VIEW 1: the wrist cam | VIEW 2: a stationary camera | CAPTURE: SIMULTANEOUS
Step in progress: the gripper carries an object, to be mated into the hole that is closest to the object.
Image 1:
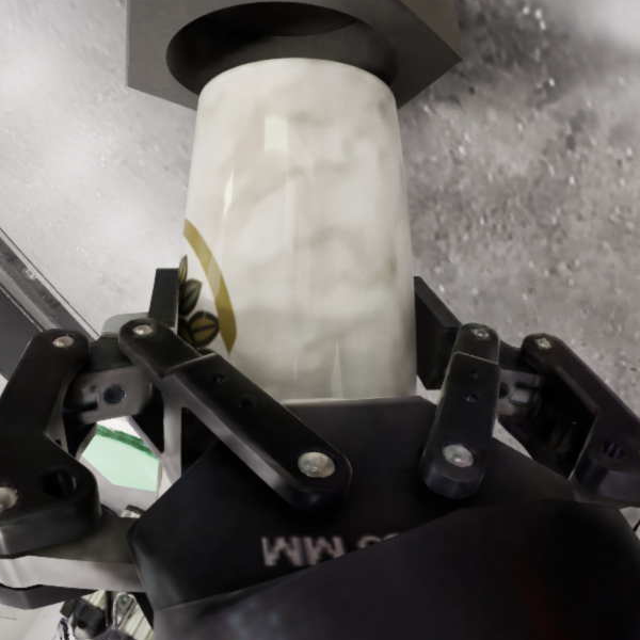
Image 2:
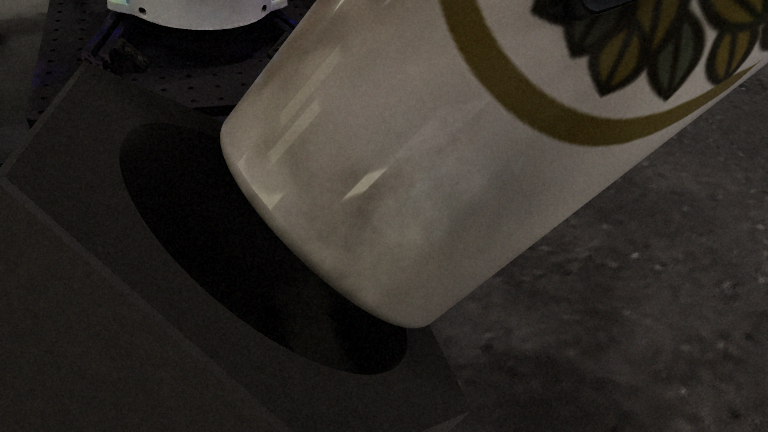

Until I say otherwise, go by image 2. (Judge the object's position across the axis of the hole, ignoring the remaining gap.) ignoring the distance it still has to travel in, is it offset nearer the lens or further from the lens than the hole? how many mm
further from the lens, 6.6 mm
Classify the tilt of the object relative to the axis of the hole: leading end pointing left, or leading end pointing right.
left
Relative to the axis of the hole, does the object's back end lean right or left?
right
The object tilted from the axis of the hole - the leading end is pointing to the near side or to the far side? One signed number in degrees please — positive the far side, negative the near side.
-2
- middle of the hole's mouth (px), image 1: [282, 68]
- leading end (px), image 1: [296, 96]
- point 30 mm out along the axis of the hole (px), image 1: [279, 152]
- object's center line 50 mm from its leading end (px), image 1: [296, 244]
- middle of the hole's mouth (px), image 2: [282, 237]
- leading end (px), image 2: [327, 225]
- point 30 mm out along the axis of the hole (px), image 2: [369, 138]
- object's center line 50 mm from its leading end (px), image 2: [482, 70]
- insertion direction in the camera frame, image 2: [-0.66, 0.72, 0.22]
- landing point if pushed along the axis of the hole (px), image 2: [308, 246]
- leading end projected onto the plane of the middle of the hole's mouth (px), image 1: [297, 79]
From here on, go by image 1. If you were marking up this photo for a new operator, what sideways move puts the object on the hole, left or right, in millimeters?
Left, 5.0 mm
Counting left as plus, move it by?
5.0 mm
